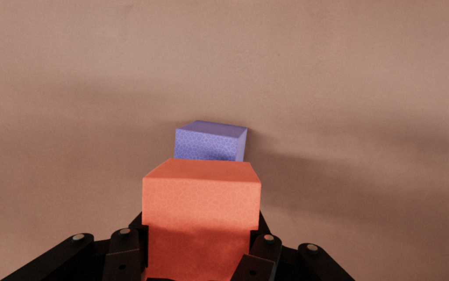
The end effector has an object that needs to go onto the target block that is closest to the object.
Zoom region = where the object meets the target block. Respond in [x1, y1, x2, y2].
[160, 70, 350, 260]
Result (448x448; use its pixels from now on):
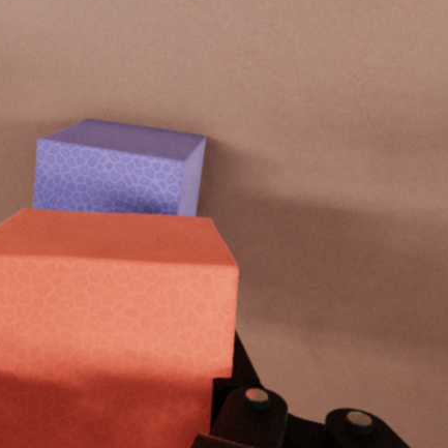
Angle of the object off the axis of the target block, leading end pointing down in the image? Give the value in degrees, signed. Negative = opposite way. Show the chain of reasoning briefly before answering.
Leading end at (112, 304)
50 mm back along its center line: (95, 375)
If it were straight, that would be at (52, 396)
The difference has a component of 23.6 px up in the image
At about 3.77 px/mm, that's 23.6 / 3.77 = 6.3 mm
Its tail end leans asin(6.3 / 50) = 7° that way, so its leading end points down in the image
Answer: 7
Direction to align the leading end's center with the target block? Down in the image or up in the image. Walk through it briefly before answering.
Leading end at (112, 304), target block at (101, 223)
Gap along the axis ≈ 43.7 mm
Pushed straight on, it lands at (143, 256)
Its miss has a component of 30.1 px down in the image
Scale that way ≈ 2.4 px/mm
Offset = 30.1 / 2.4 = 12.5 mm
Answer: Up
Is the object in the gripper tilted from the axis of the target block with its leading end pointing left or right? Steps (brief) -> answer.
Leading end at (112, 304)
50 mm back along its center line: (95, 375)
If it were straight, that would be at (52, 396)
The difference has a component of 42.1 px right
At about 4.02 px/mm, that's 42.1 / 4.02 = 10.5 mm
Its tail end leans asin(10.5 / 50) = 12° that way, so its leading end points left
Answer: Left
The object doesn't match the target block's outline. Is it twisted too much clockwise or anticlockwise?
anticlockwise
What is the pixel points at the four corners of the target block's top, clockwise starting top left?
(35, 137), (185, 161), (165, 307), (26, 278)
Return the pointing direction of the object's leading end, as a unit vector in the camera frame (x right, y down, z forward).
[0.01, -0.09, 1.00]
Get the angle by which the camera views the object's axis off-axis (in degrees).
19°
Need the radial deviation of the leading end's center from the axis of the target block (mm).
21.5 mm
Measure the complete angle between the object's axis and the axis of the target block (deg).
14°
